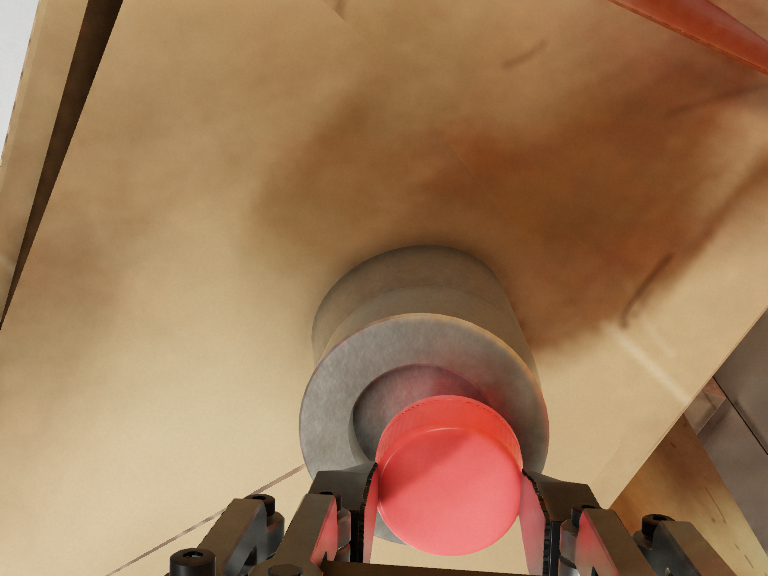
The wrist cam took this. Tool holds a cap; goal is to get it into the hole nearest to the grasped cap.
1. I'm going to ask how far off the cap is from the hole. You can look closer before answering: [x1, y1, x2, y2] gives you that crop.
[260, 196, 640, 576]
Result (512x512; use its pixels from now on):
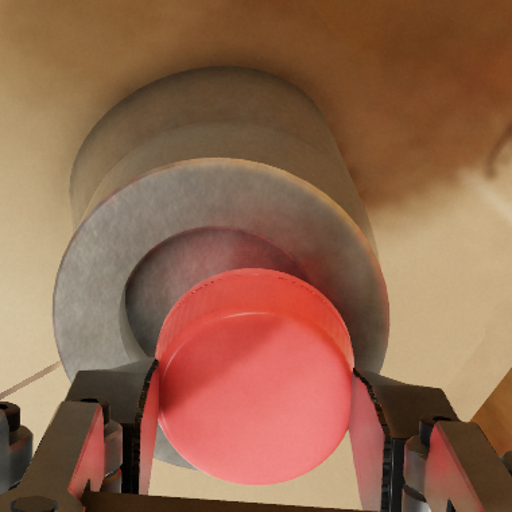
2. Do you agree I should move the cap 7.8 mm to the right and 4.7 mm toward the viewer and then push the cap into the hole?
Not yet. That move goes the wrong way. Swing the cap's rear end 3 deg toward the viewer, pivoting on its leading end. Shift the cap 7.8 mm to the left and 4.7 mm toward the viewer. Then slide it straight in.
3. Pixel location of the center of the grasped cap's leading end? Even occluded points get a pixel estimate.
[254, 357]
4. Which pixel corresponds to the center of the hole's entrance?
[218, 321]
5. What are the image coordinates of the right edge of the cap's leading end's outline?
[351, 365]
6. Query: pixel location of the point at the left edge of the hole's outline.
[118, 312]
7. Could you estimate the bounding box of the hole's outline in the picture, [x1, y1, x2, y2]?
[119, 226, 319, 412]
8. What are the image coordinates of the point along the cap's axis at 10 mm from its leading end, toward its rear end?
[253, 381]
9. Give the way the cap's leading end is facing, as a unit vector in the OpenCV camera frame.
[0.08, -0.28, 0.96]
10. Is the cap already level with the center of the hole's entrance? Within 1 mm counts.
no
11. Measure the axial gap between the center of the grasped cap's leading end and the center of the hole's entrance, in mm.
5.7 mm
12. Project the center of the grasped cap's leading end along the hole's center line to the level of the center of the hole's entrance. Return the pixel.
[254, 345]
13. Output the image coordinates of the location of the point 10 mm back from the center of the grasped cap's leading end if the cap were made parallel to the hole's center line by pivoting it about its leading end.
[253, 379]
